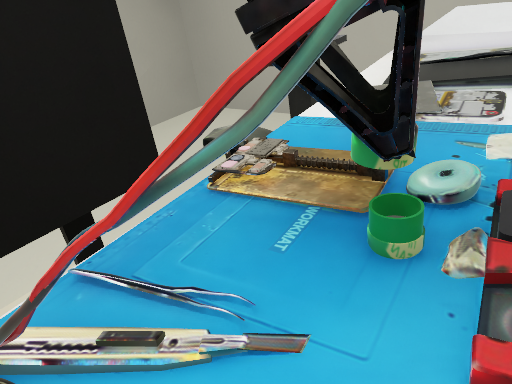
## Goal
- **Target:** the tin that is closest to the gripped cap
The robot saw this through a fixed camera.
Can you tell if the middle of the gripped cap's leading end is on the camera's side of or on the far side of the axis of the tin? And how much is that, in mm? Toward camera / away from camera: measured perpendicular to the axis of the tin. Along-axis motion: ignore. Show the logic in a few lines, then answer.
Lower end at (382, 155), tin at (396, 205)
Gap along the axis ≈ 24.3 mm
Pushed straight on, it lands at (382, 199)
Its miss has a component of 5.9 px away from the camera
Scale that way ≈ 0.98 px/mm
Offset = 5.9 / 0.98 = 6.0 mm
=> Far side, 6.0 mm
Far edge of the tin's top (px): (395, 192)
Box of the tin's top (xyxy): [368, 192, 424, 219]
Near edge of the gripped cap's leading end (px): (381, 169)
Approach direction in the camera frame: [0.14, 0.88, 0.45]
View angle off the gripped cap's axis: 65°
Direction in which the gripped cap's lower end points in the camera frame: [0.09, 0.86, 0.50]
